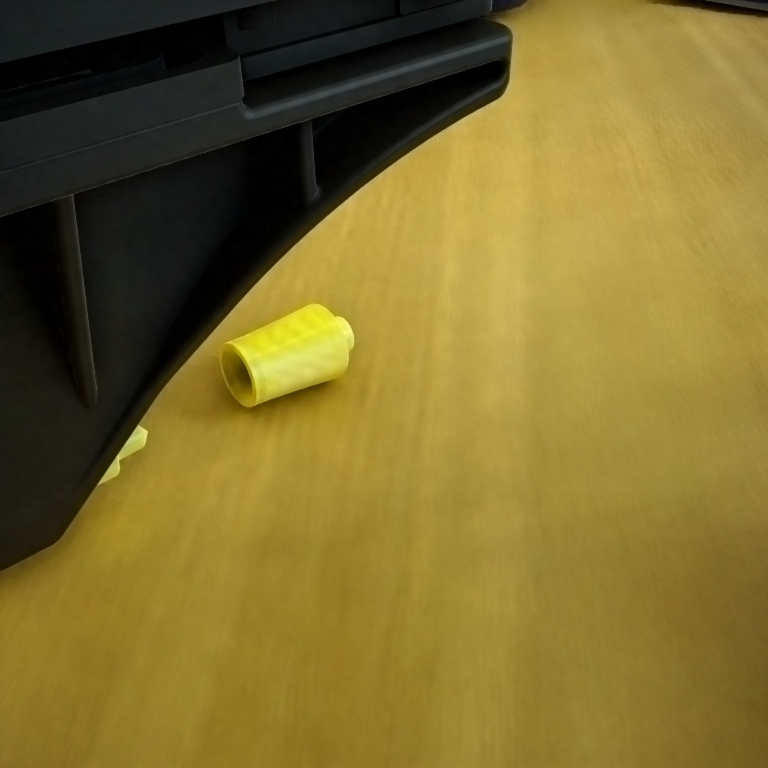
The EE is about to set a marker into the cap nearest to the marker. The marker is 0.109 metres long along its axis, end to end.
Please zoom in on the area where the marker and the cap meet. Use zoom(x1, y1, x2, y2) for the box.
zoom(90, 270, 300, 480)
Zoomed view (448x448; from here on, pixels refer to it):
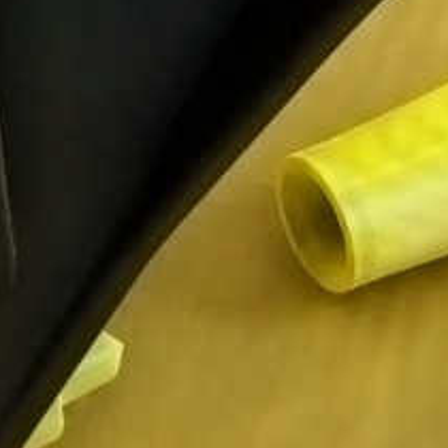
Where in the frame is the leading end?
(123, 344)
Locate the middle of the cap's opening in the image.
(313, 225)
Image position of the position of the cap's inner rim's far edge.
(292, 234)
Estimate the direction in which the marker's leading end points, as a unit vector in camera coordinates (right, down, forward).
[0.76, -0.35, 0.56]
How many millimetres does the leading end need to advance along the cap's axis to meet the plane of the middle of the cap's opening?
25.7 mm
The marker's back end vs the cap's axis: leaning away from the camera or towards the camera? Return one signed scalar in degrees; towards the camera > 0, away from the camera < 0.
1
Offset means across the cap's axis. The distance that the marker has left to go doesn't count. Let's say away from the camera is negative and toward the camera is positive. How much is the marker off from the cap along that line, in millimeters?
+7.1 mm
